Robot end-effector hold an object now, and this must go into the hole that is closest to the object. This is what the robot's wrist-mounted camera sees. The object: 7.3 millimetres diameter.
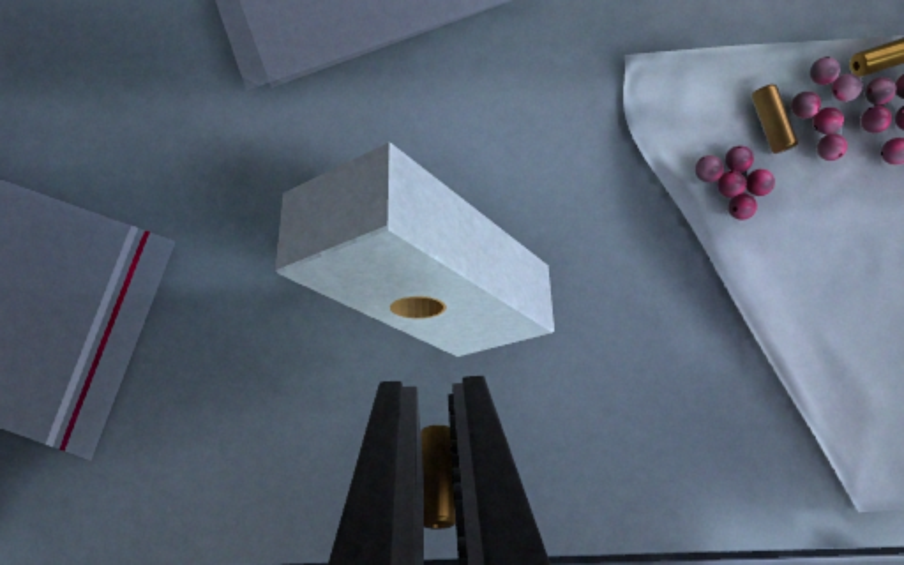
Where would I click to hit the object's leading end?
[437, 429]
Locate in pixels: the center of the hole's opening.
[418, 307]
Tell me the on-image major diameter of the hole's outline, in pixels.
50 px
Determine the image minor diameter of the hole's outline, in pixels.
20 px
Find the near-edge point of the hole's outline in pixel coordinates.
[417, 297]
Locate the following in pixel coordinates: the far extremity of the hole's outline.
[418, 317]
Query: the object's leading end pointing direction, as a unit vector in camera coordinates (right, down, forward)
[-0.02, -0.85, 0.53]
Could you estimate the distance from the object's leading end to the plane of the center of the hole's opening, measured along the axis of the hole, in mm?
26.7 mm
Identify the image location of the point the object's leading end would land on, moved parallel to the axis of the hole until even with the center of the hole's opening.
[435, 311]
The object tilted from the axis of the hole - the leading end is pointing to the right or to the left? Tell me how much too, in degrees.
0°
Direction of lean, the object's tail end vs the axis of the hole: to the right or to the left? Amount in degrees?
0°
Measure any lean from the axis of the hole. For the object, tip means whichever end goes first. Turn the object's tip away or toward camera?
toward
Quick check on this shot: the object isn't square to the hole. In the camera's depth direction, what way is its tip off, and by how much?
Away from the camera, 6°
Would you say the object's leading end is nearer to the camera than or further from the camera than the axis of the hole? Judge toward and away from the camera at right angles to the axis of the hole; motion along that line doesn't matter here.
further
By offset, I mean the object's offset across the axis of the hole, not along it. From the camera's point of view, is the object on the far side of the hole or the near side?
The far side
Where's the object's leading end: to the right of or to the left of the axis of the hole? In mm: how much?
right, 4.0 mm
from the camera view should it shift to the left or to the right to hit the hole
to the left
